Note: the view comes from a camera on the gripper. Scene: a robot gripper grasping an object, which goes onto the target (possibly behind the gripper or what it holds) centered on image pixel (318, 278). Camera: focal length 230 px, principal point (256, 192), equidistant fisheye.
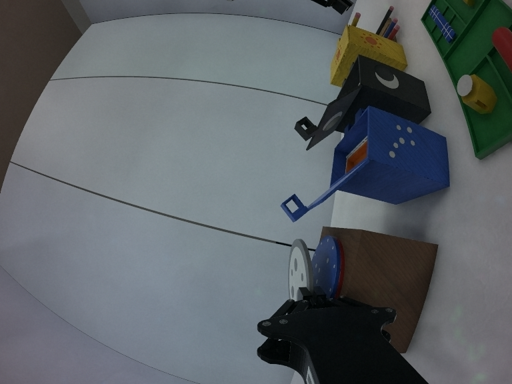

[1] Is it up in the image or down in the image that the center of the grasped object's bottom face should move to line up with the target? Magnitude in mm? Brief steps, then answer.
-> Leading end at (300, 283), target at (318, 278)
Gap along the axis ≈ 18.0 mm
Pushed straight on, it lands at (317, 286)
Its miss has a component of 7.6 px down in the image
Scale that way ≈ 0.96 px/mm
Offset = 7.6 / 0.96 = 7.9 mm
Answer: 7.9 mm up
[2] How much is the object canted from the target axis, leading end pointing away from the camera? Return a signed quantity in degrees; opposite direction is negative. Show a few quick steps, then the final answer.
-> If it were straight, the object would be seen about 76° from end-on
It's seen about 76° from end-on
Its tail end leans 76 - 76 = 0°
Answer: 0
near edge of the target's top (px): (334, 280)
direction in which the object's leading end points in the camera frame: [1.00, 0.01, 0.05]
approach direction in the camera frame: [0.97, 0.22, -0.04]
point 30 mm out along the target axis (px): (290, 273)
